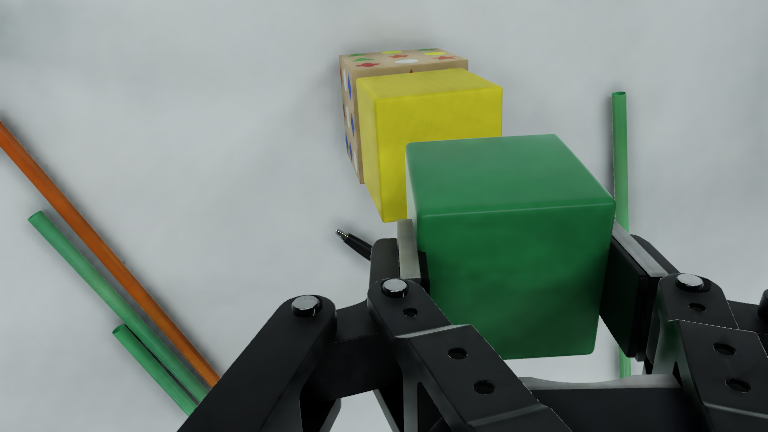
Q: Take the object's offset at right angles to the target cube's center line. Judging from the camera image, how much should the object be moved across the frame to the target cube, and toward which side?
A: 4.1 mm toward the left
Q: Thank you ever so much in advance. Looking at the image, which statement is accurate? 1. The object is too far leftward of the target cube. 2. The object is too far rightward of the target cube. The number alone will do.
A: 2
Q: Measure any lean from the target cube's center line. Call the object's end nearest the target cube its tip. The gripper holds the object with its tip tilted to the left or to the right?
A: The tip is tilted to the right.
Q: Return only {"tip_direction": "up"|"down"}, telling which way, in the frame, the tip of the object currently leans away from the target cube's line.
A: {"tip_direction": "up"}
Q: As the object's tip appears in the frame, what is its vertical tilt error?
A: Tip tilted up
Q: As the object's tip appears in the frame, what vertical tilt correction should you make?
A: Tip tilted down
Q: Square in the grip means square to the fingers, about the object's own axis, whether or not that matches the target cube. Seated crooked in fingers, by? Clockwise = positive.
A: -1.6°
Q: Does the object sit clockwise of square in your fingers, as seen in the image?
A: No
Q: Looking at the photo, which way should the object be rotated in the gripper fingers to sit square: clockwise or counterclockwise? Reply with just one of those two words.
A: clockwise
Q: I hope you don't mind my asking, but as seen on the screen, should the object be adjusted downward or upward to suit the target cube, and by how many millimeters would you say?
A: Upward, 7.0 mm
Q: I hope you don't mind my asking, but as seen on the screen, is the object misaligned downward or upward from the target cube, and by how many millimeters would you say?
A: Downward, 7.0 mm
